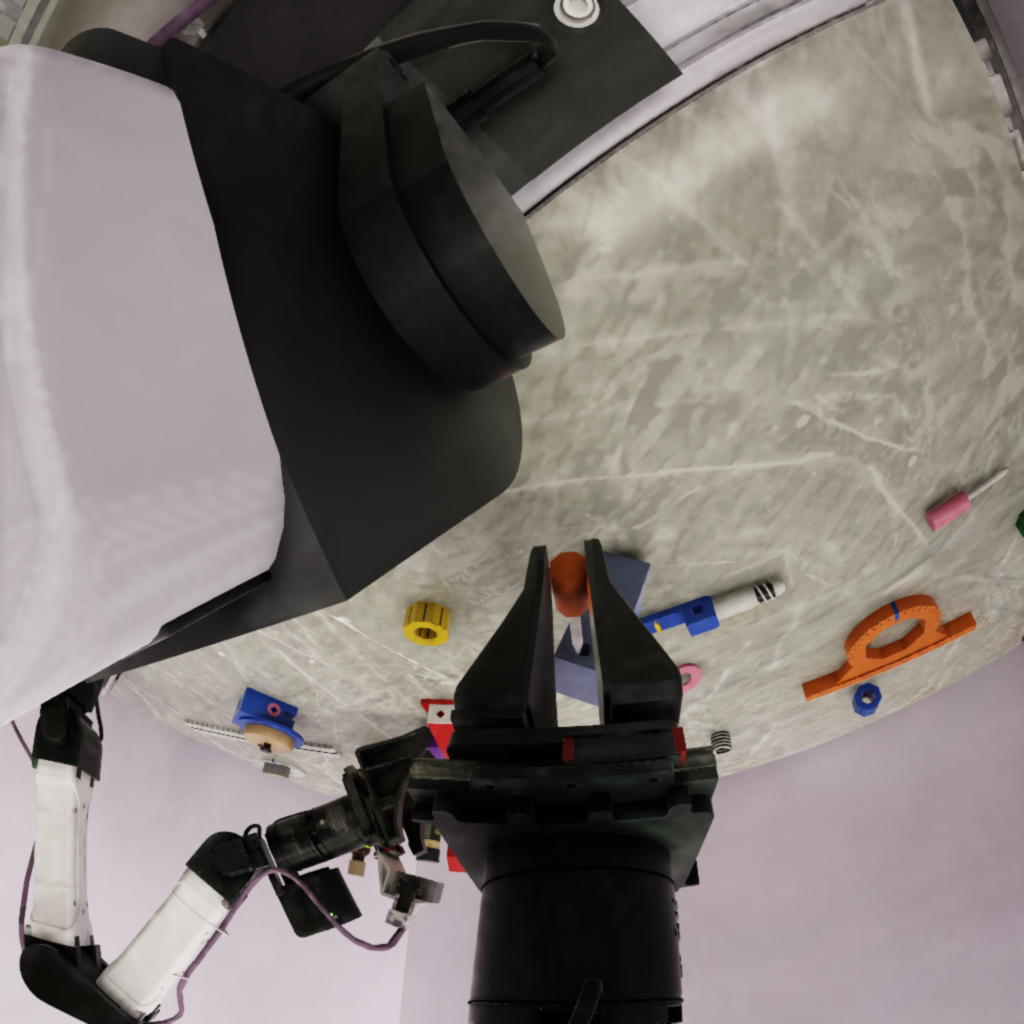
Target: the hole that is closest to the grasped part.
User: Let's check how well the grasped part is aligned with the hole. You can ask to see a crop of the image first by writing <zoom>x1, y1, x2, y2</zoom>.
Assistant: <zoom>510, 580, 610, 680</zoom>
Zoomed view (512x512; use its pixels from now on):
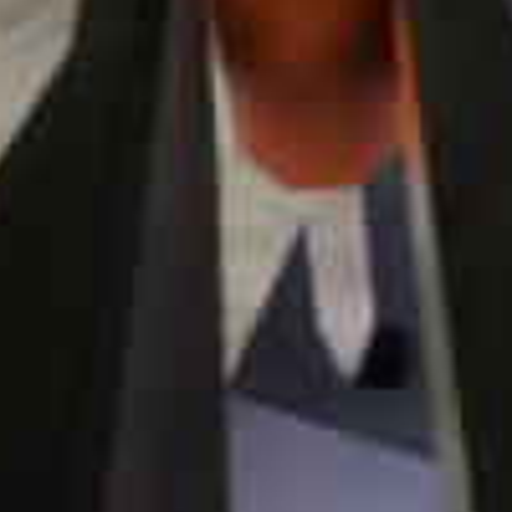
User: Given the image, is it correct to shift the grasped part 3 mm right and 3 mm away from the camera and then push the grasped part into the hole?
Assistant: Not yet. Tilt the grasped part's tail end 3.9 degrees right and 5.4 degrees away from the camera, pivoting on its leading end. Then make that move, and slide it straight in.
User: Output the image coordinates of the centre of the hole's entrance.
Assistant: (381, 357)
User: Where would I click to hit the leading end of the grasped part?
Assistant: (350, 368)
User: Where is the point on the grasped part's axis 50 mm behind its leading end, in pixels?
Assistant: (321, 104)
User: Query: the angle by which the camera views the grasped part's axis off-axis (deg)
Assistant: 25.1 degrees
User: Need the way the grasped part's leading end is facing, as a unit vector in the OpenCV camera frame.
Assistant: [0.16, 0.65, 0.74]
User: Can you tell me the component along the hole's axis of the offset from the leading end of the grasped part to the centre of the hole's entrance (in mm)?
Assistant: 3 mm
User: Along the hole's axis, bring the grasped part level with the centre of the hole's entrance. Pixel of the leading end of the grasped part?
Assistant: (349, 385)
